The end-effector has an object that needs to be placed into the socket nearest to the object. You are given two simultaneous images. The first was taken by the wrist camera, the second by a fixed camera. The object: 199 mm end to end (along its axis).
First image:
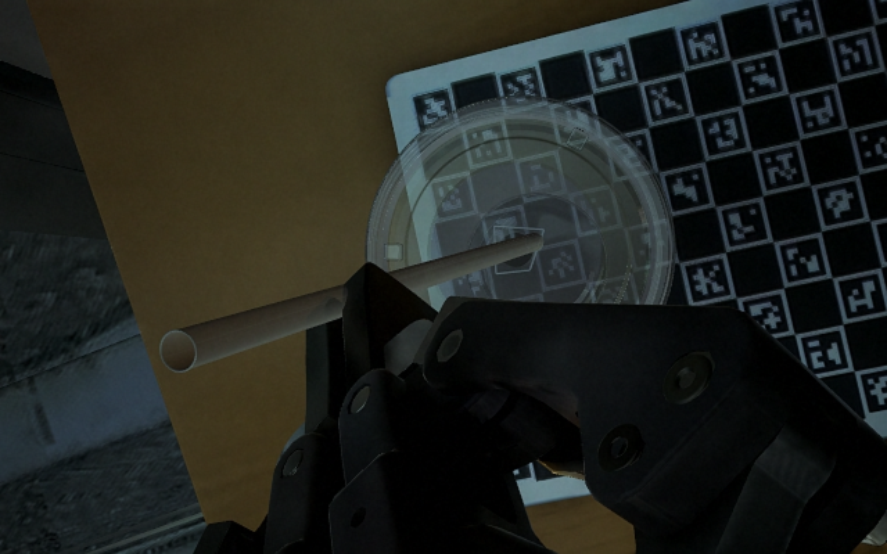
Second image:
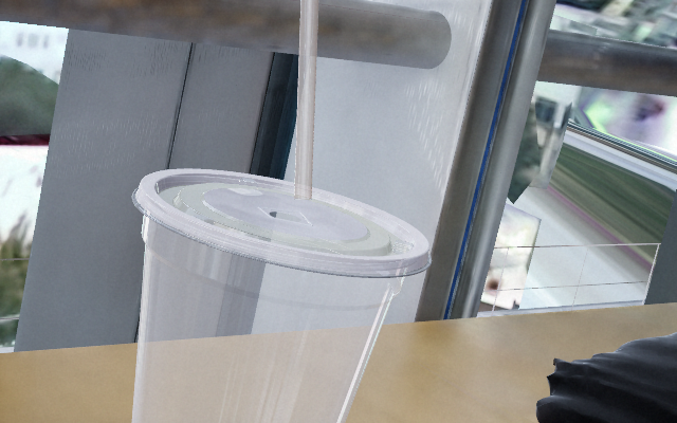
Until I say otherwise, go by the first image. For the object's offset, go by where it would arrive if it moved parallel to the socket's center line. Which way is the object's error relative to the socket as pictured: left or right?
Right
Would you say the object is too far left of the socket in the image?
No
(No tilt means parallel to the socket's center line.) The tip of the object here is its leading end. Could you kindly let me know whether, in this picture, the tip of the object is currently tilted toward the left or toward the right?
The tip is tilted toward the right.
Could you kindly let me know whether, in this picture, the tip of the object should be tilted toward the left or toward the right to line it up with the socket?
The tip should be tilted toward the left.
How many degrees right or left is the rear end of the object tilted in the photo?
10° left.
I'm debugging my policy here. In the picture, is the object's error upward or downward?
Upward
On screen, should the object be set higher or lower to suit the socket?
lower
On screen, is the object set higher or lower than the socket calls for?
higher
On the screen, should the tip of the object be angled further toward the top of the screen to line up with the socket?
No
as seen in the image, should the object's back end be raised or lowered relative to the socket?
it should be raised.
